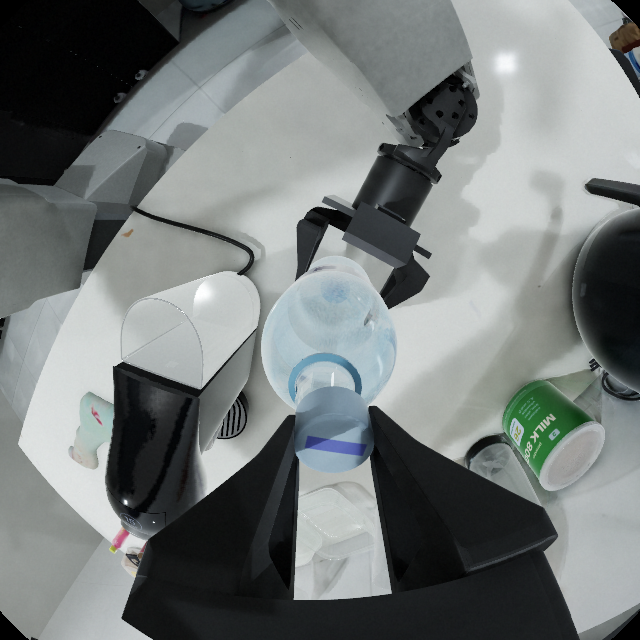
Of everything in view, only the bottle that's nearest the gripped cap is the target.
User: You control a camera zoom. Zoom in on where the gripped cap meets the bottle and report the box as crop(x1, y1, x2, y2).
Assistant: crop(240, 340, 390, 490)
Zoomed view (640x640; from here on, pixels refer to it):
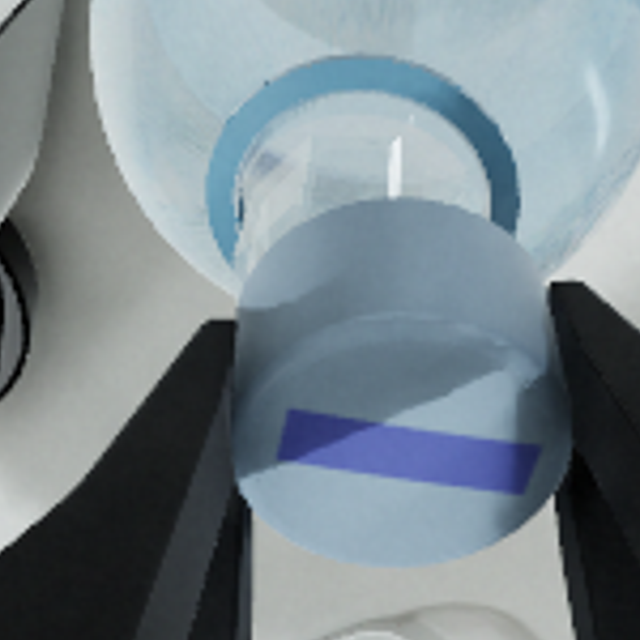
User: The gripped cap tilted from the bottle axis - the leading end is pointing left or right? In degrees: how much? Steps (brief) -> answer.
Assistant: Leading end at [393, 332]
10 mm back along its center line: [398, 401]
If it were straight, that would be at [389, 398]
The difference has a component of 9.2 px right
At about 12.02 px/mm, that's 9.2 / 12.02 = 0.8 mm
Its tail end leans asin(0.8 / 10) = 5° that way, so its leading end points left
=> 5° left
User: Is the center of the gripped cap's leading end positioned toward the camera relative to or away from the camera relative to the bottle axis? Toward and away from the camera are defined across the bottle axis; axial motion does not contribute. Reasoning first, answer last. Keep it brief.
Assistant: Leading end at [393, 332], bottle at [350, 302]
Gap along the axis ≈ 2.1 mm
Pushed straight on, it lands at [394, 319]
Its miss has a component of 13.9 px away from the camera
Scale that way ≈ 9.03 px/mm
Offset = 13.9 / 9.03 = 1.5 mm
=> Away
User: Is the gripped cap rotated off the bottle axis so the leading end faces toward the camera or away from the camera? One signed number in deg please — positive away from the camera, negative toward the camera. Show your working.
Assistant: If it were straight, the gripped cap would be seen about 34° from end-on
It's seen about 36° from end-on
Its tail end leans 36 - 34 = 2° away from the camera, so its leading end points toward the camera
=> -2
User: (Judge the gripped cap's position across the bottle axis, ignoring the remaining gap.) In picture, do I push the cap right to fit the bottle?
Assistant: No
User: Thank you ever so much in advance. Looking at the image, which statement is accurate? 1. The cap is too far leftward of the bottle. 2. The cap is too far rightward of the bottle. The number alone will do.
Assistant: 2
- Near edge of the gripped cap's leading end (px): [407, 196]
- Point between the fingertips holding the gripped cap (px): [394, 355]
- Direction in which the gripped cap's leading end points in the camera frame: [-0.01, -0.30, 0.95]
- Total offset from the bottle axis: 4.4 mm
